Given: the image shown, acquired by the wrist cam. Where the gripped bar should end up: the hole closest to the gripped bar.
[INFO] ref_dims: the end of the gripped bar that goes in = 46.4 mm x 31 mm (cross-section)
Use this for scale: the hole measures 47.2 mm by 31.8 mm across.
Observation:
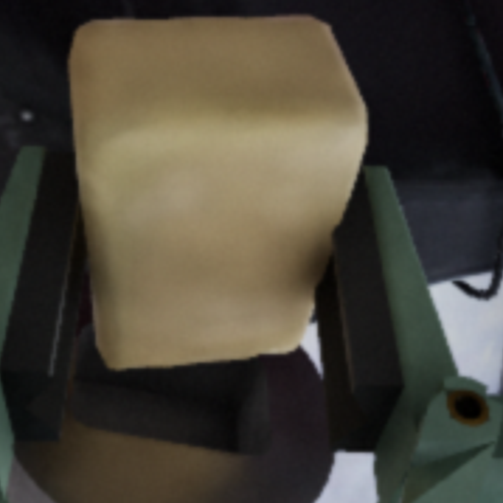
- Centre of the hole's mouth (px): (174, 386)
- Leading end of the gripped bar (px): (194, 314)
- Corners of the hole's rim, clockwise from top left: (82, 318), (264, 354), (273, 459), (66, 425)
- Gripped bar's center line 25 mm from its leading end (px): (202, 247)
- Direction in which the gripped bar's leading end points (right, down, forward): [-0.09, 0.61, 0.79]
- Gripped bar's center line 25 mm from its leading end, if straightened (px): (227, 234)
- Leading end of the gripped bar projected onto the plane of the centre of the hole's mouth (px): (177, 356)
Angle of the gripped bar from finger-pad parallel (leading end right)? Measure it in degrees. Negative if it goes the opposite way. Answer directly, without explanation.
0
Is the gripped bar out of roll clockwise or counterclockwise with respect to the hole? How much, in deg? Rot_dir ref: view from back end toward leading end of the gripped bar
11° counterclockwise
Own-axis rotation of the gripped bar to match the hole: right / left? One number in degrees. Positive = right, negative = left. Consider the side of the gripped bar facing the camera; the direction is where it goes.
-11
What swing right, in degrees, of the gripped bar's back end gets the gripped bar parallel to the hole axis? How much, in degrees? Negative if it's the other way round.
9
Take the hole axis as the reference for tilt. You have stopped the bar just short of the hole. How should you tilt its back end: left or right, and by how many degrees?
Right, 9°
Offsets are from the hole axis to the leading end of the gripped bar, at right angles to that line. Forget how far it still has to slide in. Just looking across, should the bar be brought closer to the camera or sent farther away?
closer
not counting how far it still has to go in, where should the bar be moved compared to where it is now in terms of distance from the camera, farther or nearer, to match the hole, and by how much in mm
nearer, 9 mm
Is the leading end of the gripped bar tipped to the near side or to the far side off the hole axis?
Far side
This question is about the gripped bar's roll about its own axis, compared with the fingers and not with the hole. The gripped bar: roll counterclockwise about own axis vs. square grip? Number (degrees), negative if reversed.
10
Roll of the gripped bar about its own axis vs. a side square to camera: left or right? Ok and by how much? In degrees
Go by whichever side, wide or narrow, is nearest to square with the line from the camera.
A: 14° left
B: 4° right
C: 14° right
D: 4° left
C
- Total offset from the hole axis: 9 mm
